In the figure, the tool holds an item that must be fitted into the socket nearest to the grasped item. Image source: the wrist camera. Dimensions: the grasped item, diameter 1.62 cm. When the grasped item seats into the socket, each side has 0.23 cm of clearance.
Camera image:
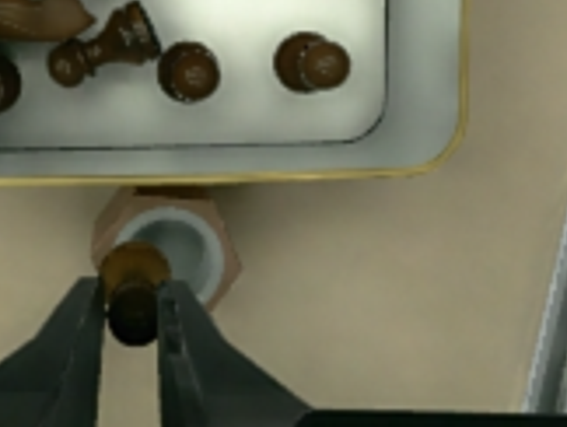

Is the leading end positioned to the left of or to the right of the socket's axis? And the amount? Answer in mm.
7.5 mm left
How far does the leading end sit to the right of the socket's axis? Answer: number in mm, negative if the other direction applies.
-7.5
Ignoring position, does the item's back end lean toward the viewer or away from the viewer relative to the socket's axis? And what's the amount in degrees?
3.0° away
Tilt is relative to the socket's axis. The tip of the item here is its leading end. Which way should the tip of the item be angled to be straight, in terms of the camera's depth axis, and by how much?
Away from the camera, 3.0°
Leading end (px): [134, 272]
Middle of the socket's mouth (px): [167, 263]
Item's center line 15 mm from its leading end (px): [135, 298]
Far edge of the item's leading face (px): [139, 305]
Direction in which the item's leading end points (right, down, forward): [-0.04, -0.14, 0.99]
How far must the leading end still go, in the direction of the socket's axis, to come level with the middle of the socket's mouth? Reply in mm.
Hard to tell from this far: probably 0 to 14 mm. A closer look would settle it.
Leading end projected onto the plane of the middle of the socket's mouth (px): [134, 267]
